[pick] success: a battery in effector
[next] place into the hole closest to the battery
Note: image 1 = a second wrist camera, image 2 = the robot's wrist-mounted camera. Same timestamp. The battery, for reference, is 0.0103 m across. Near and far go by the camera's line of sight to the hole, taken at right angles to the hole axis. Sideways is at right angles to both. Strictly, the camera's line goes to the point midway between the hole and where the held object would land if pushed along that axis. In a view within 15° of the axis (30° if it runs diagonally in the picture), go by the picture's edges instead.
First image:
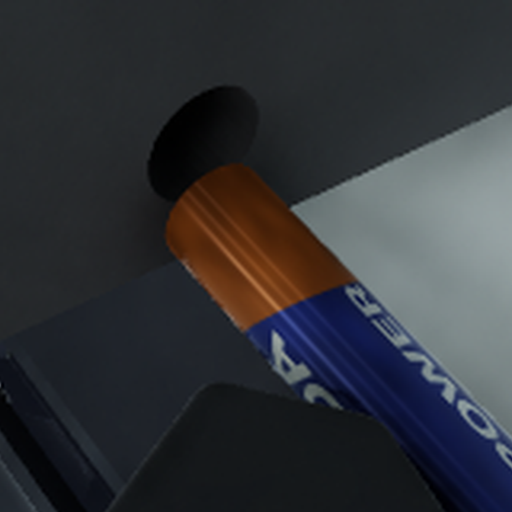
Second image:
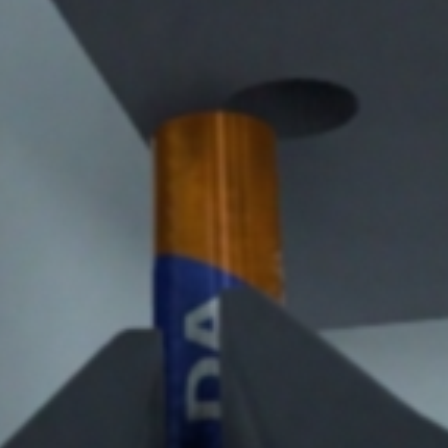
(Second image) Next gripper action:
Move the battery 6.4 mm right and 1.6 mm to the near side. Then guide it straight in.
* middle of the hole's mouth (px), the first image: (204, 146)
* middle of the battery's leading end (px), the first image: (203, 201)
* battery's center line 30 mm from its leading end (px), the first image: (423, 440)
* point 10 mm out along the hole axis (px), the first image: (277, 220)
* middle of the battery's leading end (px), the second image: (212, 123)
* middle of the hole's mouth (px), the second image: (289, 110)
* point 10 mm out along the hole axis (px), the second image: (297, 225)
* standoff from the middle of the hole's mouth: 0.0 mm
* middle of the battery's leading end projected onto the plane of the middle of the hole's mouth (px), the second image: (212, 123)
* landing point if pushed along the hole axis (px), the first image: (203, 201)
